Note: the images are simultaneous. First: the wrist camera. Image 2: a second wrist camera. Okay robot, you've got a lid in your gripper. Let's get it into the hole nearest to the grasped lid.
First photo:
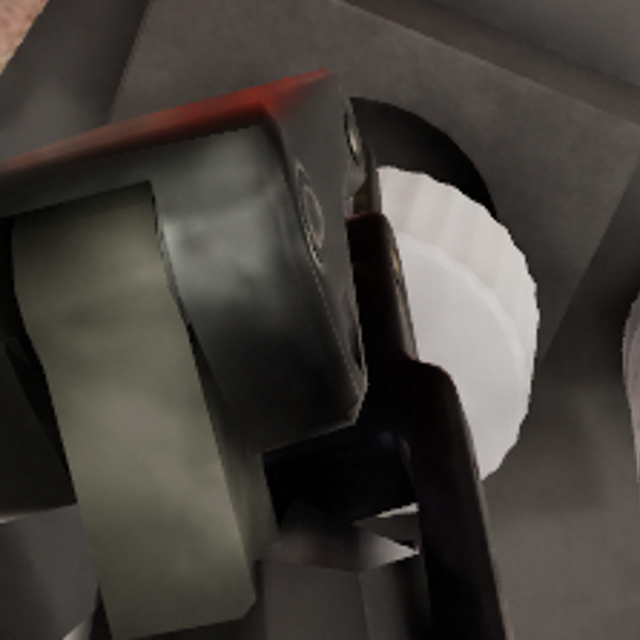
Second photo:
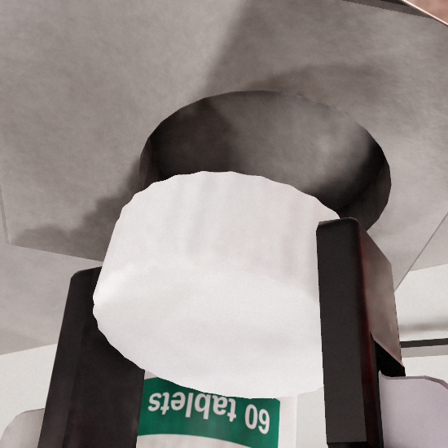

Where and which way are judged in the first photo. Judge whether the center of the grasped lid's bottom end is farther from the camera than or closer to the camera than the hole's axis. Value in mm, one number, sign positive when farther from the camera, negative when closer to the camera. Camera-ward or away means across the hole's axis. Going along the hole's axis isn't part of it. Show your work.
The first photo: leading end at (382, 307), hole at (350, 238)
The second photo: leading end at (236, 256), hole at (262, 187)
Let g be the gap along the axis, d the offset away from the first photo's camera, and s the offset to the right in the first photo
s ≈ 9.1 mm
In the first photo it looks 8.3 mm out along the axis: 0.48 g + 0.88 d - 0.04 s = 8.3
In the second photo it looks 14.8 mm out along the axis: 0.75 g - 0.05 d + 0.66 s = 14.8
Solving: g = 11.9 mm, d = 3.3 mm
So: 3.3
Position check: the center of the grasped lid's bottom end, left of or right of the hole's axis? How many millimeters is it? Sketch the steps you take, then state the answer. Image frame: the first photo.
Leading end at (382, 307), hole at (350, 238)
Gap along the axis ≈ 12.0 mm
Pushed straight in, it lands at (393, 272)
Its miss has a component of 51.7 px right
Scale that way ≈ 5.71 px/mm
Offset = 51.7 / 5.71 = 9.1 mm
So: 9.1 mm right
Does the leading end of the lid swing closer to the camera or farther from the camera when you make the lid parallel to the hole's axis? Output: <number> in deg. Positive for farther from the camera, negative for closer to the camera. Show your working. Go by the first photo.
Leading end at (382, 307)
10 mm back along its center line: (371, 343)
If it were straight, that would be at (372, 340)
The difference has a component of 3.0 px farther from the camera
At about 5.68 px/mm, that's 3.0 / 5.68 = 0.5 mm
Its back end leans asin(0.5 / 10) = 3° that way, so its leading end points closer to the camera
So: 3
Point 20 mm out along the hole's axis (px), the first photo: (326, 296)
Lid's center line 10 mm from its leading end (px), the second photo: (228, 297)
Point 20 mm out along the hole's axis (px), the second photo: (255, 266)
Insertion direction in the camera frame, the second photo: [0.11, -0.73, 0.68]
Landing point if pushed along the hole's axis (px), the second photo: (241, 212)
